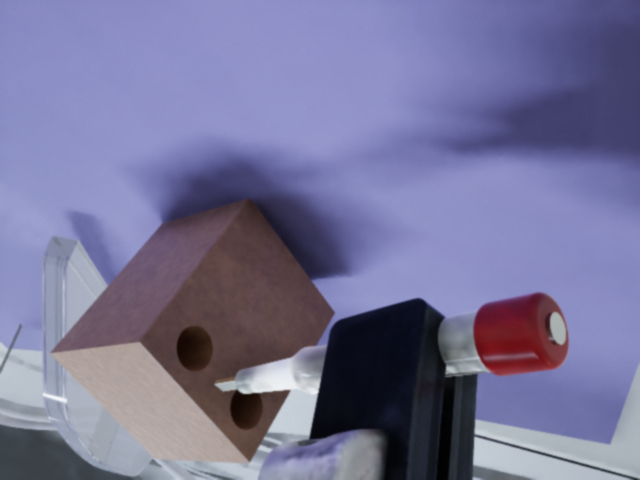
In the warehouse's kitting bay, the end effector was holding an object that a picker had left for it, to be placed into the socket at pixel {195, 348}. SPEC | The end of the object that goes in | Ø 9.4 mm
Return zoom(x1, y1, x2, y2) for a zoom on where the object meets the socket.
zoom(160, 250, 380, 470)
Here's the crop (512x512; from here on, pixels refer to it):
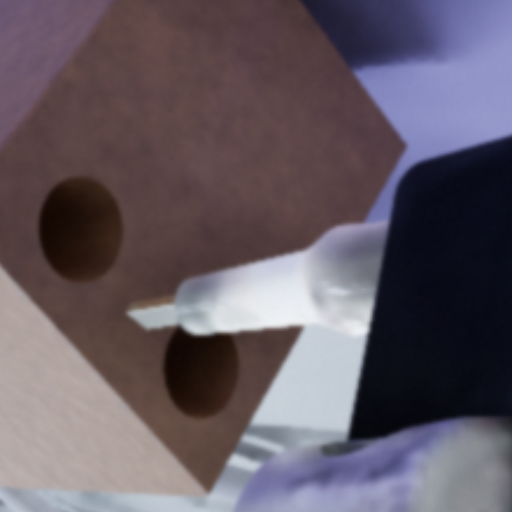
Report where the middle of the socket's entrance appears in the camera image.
[81, 229]
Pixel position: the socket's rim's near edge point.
[38, 231]
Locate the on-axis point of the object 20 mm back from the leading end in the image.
[281, 291]
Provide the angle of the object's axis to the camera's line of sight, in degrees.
39.3
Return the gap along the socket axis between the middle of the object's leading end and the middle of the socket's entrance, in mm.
4.8
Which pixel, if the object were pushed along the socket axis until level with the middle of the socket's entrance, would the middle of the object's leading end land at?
[106, 317]
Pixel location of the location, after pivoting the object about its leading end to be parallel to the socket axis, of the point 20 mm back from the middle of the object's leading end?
[286, 308]
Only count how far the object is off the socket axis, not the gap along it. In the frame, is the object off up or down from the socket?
down
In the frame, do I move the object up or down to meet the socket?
up
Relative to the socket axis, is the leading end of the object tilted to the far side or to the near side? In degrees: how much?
1.0 degrees to the far side
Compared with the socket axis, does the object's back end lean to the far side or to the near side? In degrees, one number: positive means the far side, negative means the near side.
-1.0
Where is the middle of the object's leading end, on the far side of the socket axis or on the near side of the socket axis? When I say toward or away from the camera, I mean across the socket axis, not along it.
Far side
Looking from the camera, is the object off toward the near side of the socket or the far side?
Far side
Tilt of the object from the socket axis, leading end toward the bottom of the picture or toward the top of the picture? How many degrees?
4.2 degrees down
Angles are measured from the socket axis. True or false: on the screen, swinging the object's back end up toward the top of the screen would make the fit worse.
True
